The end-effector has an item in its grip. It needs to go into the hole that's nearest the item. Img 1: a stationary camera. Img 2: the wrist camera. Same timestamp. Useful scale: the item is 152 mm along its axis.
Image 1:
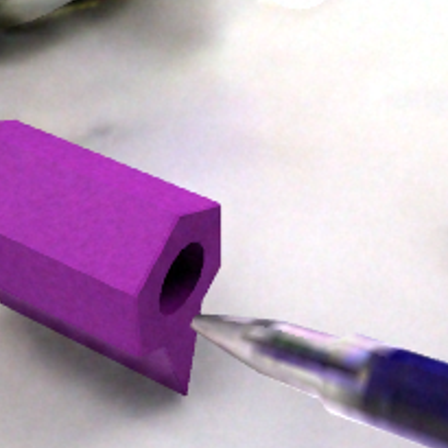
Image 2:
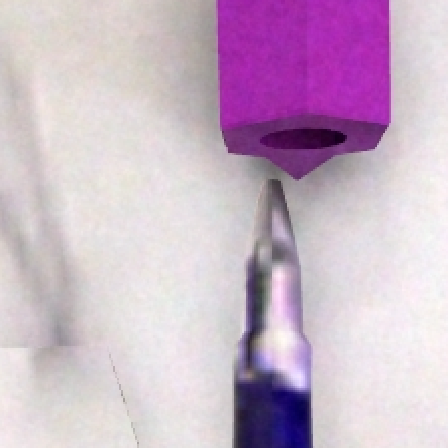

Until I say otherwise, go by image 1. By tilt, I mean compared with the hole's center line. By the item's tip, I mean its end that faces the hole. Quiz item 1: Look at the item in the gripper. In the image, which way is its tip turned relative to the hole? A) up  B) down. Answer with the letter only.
B

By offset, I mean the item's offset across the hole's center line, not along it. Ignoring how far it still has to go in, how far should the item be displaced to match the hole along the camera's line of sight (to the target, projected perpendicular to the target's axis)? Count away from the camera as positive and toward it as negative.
+1.6 mm

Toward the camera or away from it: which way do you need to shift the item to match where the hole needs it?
Away

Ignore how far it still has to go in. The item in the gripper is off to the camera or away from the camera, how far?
To the camera, 1.6 mm.

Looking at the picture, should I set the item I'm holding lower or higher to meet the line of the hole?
higher

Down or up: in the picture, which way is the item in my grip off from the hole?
down

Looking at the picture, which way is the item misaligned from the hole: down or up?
Down

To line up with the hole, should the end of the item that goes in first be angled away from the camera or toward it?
toward

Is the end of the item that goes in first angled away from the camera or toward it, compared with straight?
away
